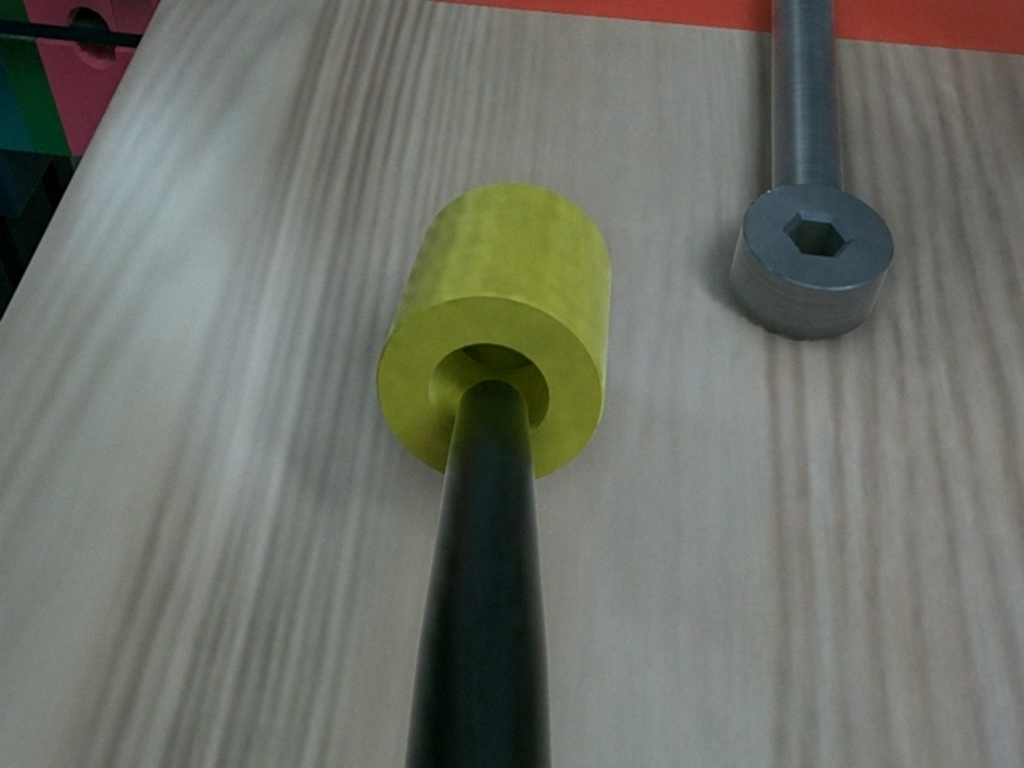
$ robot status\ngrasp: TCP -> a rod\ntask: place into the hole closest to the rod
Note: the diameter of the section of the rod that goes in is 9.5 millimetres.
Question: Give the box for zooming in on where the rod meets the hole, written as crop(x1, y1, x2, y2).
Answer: crop(300, 280, 650, 630)
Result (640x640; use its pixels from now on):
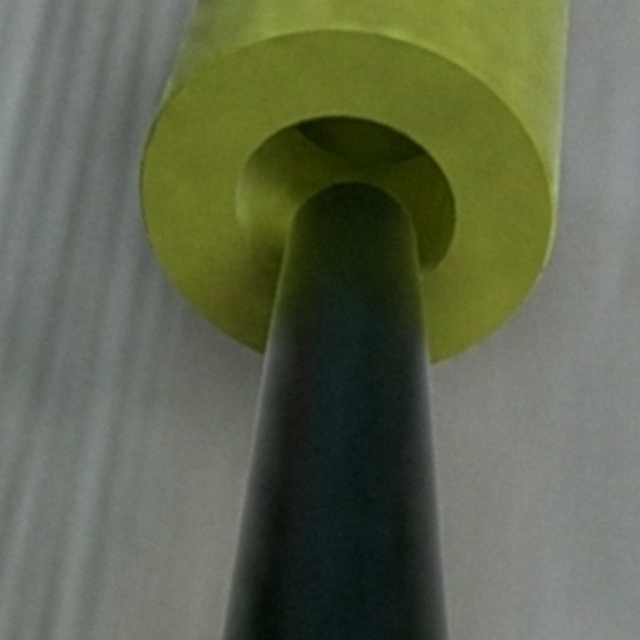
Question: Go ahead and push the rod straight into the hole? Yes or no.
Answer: No. Tilt the rod's back end 4 degrees left and 5 degrees away from the camera, pivoting on its leading end. Then guide it straight in.
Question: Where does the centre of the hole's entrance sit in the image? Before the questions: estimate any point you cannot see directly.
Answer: [345, 211]
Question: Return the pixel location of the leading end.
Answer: [352, 222]
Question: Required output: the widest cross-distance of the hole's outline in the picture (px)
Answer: 222 px
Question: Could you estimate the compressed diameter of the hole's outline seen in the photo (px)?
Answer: 183 px
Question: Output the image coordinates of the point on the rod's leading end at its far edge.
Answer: [342, 273]
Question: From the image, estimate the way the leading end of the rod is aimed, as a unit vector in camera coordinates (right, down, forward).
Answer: [0.01, -0.48, 0.88]
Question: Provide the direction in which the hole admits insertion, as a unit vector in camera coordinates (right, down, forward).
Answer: [0.10, -0.54, 0.84]
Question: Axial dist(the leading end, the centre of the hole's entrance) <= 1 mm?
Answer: yes
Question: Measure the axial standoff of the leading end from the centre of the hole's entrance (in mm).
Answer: 0.4 mm
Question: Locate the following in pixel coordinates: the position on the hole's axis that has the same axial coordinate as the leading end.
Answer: [344, 214]
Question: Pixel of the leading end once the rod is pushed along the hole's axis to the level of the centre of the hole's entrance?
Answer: [353, 219]
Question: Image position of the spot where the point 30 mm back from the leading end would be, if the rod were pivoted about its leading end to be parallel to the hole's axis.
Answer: [290, 535]
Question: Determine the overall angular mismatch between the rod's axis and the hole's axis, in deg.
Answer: 7 degrees
